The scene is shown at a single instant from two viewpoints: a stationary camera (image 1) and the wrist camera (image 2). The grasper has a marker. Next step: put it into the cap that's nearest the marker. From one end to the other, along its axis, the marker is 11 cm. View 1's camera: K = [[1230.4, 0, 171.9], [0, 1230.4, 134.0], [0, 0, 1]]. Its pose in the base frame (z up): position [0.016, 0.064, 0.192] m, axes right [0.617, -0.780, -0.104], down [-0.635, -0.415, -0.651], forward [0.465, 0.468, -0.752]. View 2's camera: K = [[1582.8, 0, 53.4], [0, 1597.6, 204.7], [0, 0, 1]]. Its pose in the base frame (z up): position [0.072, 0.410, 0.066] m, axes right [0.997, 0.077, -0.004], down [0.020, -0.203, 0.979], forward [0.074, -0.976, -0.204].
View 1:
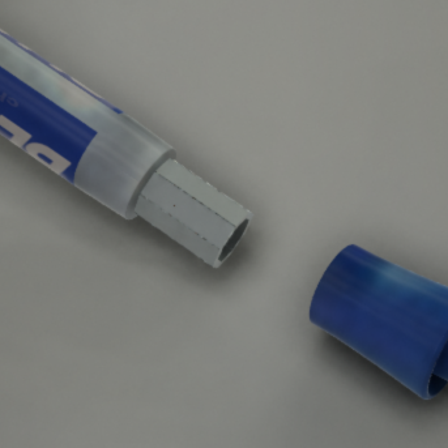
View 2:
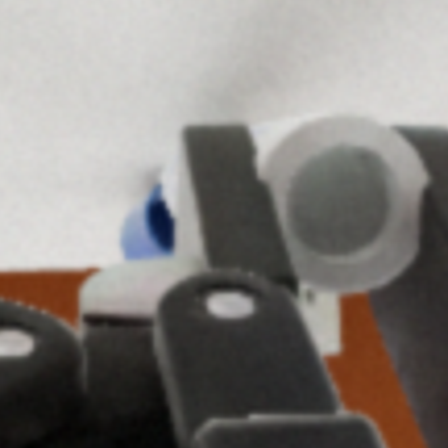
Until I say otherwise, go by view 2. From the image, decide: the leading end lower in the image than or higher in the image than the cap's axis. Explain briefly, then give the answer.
Leading end at (198, 183), cap at (187, 216)
Gap along the axis ≈ 21.0 mm
Pushed straight in, it lands at (178, 208)
Its miss has a component of 7.4 px toward the top of the picture
Scale that way ≈ 5.47 px/mm
Offset = 7.4 / 5.47 = 1.4 mm
Final answer: Higher

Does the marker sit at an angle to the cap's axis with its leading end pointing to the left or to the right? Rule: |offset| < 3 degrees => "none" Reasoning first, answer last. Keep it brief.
Leading end at (198, 183)
50 mm back along its center line: (246, 189)
If it were straight, that would be at (258, 101)
The difference has a component of 12.4 px to the left
At about 7.24 px/mm, that's 12.4 / 7.24 = 1.7 mm
Its back end leans asin(1.7 / 50) = 2° that way, so its leading end points to the right
Final answer: none

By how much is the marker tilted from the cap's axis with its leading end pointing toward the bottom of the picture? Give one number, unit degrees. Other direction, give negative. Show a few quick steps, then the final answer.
Leading end at (198, 183)
50 mm back along its center line: (246, 189)
If it were straight, that would be at (258, 101)
The difference has a component of 85.9 px toward the bottom of the picture
At about 7.18 px/mm, that's 85.9 / 7.18 = 12.0 mm
Its back end leans asin(12.0 / 50) = 14° that way, so its leading end points toward the top of the picture
Final answer: -14
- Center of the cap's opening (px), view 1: (334, 284)
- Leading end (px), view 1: (233, 240)
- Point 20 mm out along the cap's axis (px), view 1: (242, 232)
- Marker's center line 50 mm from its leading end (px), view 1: (23, 96)
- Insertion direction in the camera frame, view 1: [0.78, 0.41, -0.47]
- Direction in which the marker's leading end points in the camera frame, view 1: [0.80, 0.54, -0.26]
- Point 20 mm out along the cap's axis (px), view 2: (206, 192)
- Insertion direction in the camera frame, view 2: [-0.08, 0.21, 0.98]
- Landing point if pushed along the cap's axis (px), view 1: (329, 294)
